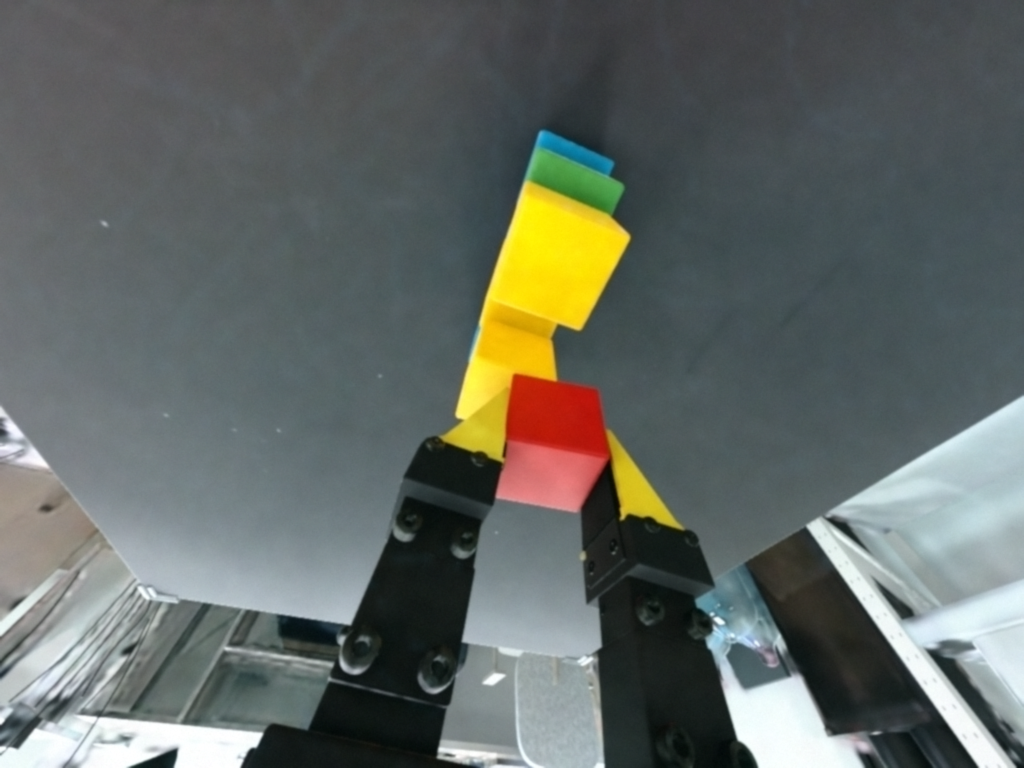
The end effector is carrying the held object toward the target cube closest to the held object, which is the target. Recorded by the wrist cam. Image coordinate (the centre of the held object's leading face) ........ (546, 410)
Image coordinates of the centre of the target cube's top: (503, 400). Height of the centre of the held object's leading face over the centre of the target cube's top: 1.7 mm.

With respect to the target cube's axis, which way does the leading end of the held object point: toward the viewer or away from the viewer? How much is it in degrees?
Toward, 2 degrees
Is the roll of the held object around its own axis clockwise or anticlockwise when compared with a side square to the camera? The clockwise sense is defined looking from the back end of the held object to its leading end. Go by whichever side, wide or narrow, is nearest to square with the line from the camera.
Clockwise
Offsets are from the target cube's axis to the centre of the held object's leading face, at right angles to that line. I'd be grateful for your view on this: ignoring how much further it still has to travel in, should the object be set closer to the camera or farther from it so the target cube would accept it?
closer
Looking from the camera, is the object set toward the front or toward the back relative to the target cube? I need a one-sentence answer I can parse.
It is set toward the back.
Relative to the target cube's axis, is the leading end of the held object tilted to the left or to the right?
Right
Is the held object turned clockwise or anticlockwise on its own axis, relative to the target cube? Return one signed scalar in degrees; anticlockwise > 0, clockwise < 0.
9
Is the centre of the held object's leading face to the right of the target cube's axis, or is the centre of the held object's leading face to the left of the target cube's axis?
Right
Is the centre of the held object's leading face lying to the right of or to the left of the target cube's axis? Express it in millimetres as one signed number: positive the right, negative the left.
15
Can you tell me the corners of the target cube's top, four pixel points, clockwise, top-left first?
(475, 355), (558, 381), (527, 438), (454, 418)
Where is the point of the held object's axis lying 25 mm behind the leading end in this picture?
(544, 465)
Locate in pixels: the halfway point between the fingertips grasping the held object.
(544, 424)
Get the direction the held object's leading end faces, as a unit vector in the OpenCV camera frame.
[0.09, -0.62, 0.78]
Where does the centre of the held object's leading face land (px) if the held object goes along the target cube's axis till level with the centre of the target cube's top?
(545, 407)
